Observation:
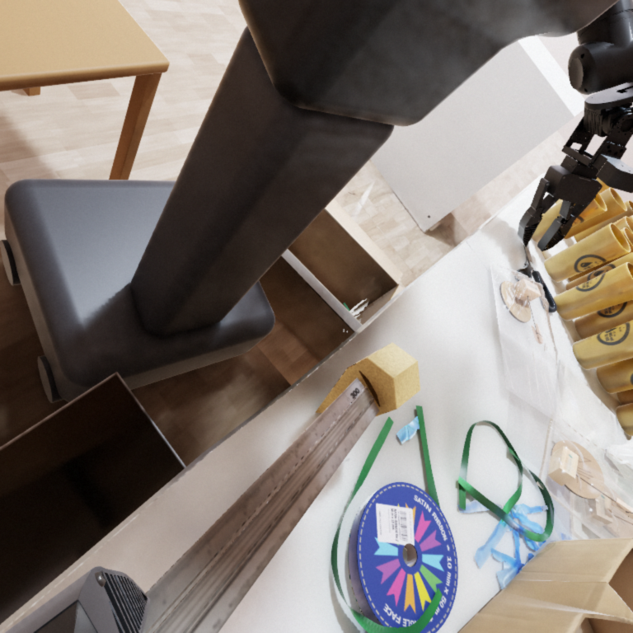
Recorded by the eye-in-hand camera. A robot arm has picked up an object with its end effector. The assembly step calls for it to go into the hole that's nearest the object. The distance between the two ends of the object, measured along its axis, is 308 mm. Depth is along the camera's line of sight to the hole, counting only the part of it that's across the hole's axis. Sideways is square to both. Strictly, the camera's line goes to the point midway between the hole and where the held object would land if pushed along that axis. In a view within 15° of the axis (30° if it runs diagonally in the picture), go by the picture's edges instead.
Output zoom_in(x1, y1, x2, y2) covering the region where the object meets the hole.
zoom_in(250, 320, 420, 490)
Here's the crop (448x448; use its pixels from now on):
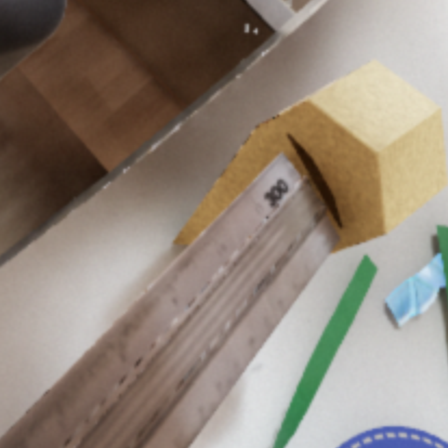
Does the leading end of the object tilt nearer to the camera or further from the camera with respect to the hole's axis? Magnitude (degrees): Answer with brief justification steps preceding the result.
If it were straight, the object would be seen about 47° from end-on
It's seen about 33° from end-on
Its back end leans 47 - 33 = 14° nearer to the camera, so its leading end points further from the camera
So: 14 deg further
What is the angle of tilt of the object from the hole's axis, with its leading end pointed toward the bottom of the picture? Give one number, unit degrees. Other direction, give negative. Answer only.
-8
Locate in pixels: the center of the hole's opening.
(318, 179)
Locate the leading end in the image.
(313, 194)
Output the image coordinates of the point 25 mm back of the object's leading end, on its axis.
(282, 230)
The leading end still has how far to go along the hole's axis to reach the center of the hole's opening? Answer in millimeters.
4.7 mm
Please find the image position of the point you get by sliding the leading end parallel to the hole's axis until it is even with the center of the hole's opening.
(322, 188)
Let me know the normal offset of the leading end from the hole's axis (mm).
3.1
